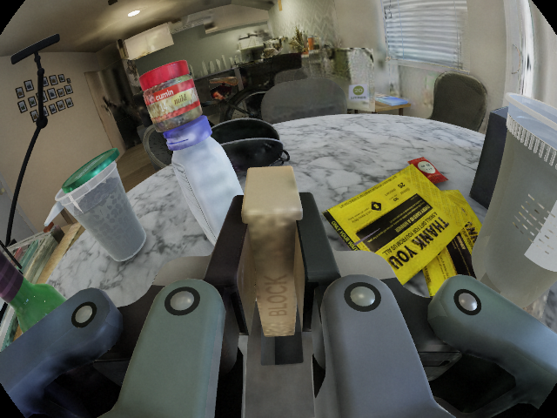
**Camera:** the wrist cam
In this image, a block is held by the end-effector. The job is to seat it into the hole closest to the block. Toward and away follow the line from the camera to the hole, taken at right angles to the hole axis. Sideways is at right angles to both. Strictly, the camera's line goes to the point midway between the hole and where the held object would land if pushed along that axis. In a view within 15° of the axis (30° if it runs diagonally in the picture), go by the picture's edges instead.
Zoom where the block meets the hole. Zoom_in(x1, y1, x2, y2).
zoom_in(110, 80, 420, 390)
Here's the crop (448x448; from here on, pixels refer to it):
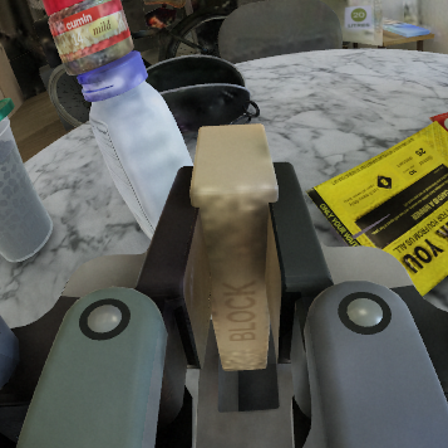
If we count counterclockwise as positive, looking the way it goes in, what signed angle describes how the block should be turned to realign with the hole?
-2°
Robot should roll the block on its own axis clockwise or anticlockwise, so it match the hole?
clockwise
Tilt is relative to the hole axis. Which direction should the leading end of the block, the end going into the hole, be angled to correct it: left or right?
right
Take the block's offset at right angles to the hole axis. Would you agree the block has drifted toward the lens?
No
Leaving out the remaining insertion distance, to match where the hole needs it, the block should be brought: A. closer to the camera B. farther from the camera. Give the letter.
A
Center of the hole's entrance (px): (247, 370)
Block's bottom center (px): (243, 339)
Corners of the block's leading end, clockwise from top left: (222, 312), (260, 309), (266, 369), (222, 371)
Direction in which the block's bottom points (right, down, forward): [0.03, 0.81, 0.59]
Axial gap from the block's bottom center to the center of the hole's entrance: 4 mm
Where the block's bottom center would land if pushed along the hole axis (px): (244, 343)
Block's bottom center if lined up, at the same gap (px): (245, 366)
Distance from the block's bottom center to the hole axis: 11 mm
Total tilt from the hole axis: 9°
